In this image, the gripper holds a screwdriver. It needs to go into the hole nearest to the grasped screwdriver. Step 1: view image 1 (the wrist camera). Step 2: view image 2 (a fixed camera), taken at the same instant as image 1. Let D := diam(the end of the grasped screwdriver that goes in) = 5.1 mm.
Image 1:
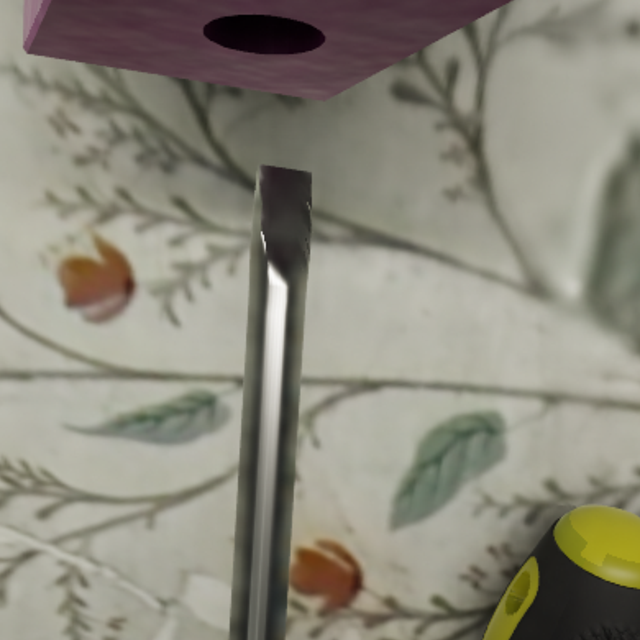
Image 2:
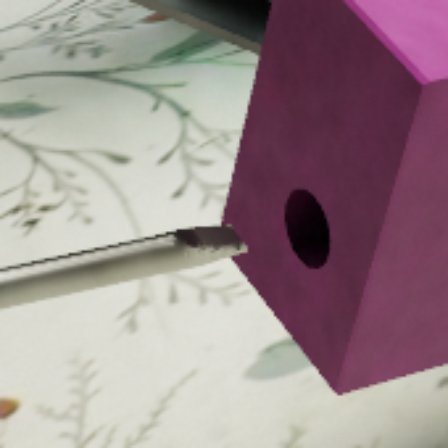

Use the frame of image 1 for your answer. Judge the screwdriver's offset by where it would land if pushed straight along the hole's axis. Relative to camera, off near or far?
Near

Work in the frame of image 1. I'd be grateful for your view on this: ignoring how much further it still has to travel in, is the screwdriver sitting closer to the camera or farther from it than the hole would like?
closer

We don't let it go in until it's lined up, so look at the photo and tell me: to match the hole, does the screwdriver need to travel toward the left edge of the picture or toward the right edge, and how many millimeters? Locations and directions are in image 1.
Toward the left edge, 2.1 mm

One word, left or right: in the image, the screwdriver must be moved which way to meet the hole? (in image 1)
left
